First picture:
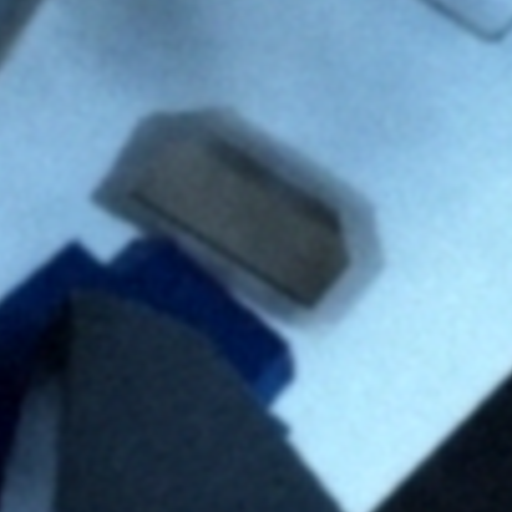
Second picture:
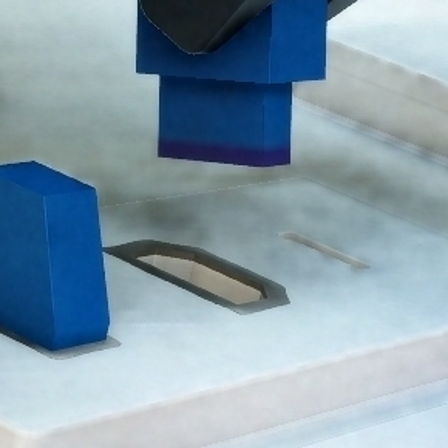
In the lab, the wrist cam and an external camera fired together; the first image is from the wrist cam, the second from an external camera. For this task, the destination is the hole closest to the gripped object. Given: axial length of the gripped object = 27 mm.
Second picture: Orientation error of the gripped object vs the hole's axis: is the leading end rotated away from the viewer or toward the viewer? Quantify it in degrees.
toward, 8.9°
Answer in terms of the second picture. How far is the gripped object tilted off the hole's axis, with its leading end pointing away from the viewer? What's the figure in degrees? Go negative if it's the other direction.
-8.9
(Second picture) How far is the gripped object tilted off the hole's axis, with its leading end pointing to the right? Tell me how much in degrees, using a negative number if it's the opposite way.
11.4
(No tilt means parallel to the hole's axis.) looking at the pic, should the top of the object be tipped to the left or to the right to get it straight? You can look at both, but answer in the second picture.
right
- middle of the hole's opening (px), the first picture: (249, 215)
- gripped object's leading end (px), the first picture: (202, 321)
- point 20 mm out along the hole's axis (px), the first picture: (192, 359)
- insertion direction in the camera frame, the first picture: [0.31, -0.57, 0.76]
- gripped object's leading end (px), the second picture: (228, 159)
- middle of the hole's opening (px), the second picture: (204, 273)
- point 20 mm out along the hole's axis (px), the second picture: (238, 124)
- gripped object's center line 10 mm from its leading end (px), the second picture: (230, 80)
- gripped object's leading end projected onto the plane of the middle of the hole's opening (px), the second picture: (202, 273)
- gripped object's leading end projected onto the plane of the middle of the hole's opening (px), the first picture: (245, 214)
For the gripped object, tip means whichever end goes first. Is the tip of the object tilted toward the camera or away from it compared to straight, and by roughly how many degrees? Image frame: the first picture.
Away from the camera, 4.2°
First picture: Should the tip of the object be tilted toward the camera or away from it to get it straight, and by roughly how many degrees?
Toward the camera, 4.2°
